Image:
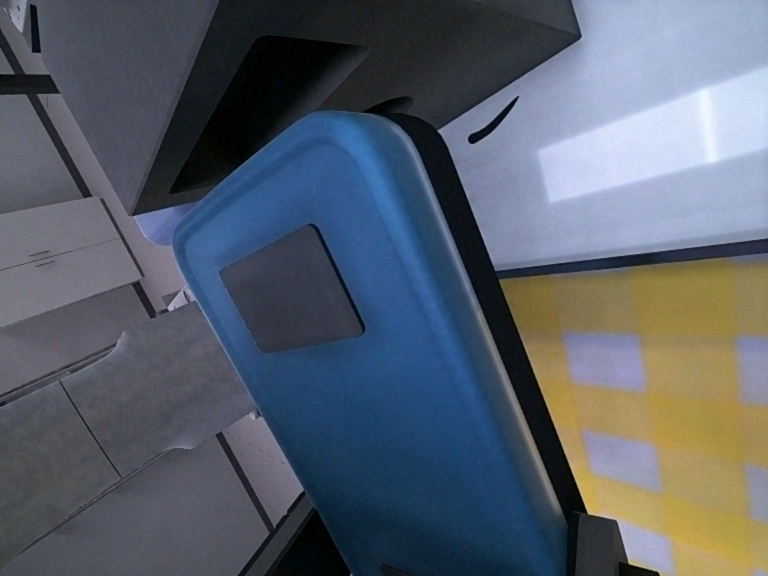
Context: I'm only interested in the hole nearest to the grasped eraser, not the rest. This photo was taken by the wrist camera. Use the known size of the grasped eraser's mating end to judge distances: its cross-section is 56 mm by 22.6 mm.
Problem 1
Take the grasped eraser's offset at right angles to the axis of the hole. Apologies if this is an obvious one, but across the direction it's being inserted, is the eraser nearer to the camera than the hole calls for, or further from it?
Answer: nearer

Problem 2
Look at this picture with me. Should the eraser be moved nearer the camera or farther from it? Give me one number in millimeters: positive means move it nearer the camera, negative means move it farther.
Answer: -12 mm

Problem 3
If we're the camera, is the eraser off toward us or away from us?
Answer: toward us
